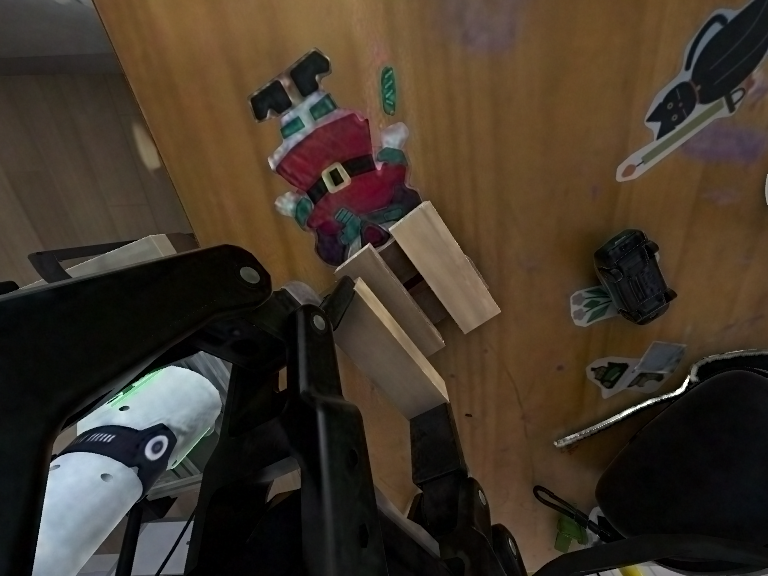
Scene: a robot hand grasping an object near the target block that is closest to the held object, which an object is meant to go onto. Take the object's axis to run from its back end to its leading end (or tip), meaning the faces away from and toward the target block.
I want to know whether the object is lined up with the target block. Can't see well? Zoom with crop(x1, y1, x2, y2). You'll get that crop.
crop(290, 140, 560, 410)
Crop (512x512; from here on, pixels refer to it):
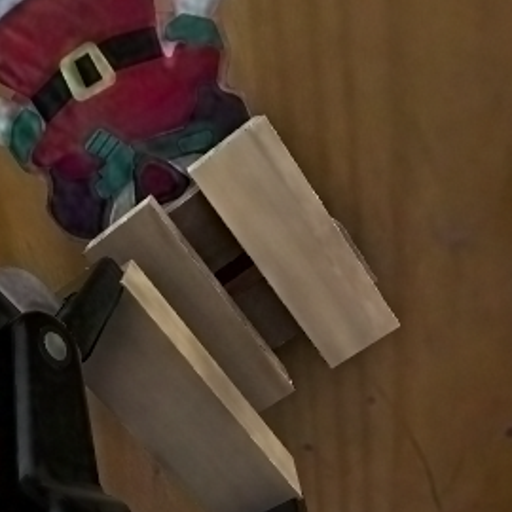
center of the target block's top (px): (194, 326)

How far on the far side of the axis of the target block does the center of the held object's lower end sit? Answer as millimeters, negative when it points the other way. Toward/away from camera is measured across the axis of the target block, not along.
11.1
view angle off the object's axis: 36°

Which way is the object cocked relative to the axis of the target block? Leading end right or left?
right

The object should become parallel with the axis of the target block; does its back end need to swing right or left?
right
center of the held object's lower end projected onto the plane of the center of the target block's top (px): (181, 360)
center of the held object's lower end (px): (182, 387)
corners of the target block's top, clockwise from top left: (79, 253), (149, 199), (297, 390), (232, 431)

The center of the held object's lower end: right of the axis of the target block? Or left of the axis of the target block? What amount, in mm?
left, 4.9 mm

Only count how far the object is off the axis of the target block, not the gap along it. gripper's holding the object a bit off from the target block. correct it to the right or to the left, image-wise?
to the right

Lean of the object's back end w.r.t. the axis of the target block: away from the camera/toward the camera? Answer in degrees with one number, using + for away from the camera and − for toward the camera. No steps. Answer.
3

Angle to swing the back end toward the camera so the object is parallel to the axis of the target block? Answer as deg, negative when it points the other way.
3
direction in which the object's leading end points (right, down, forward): [0.06, -0.37, 0.93]
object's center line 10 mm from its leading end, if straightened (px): (183, 409)
